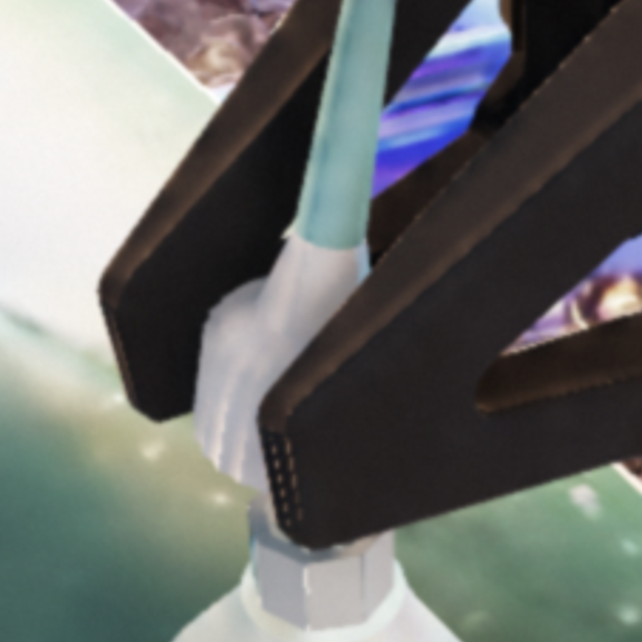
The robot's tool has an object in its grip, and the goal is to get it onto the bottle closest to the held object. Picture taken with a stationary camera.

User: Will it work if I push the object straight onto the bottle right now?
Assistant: No. Tilt the object's upper end 10° left, pivoting on its leading end. Move the object 1.7 mm right and 1.7 mm away from the camera. Then slide it straight on.
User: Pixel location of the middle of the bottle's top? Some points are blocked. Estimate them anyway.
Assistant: (320, 512)
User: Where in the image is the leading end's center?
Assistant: (295, 436)
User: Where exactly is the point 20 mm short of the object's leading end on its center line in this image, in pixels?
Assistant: (333, 213)
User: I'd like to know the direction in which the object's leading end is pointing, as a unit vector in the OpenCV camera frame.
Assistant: [-0.13, 0.85, 0.51]
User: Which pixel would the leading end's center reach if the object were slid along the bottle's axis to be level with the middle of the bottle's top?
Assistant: (299, 527)
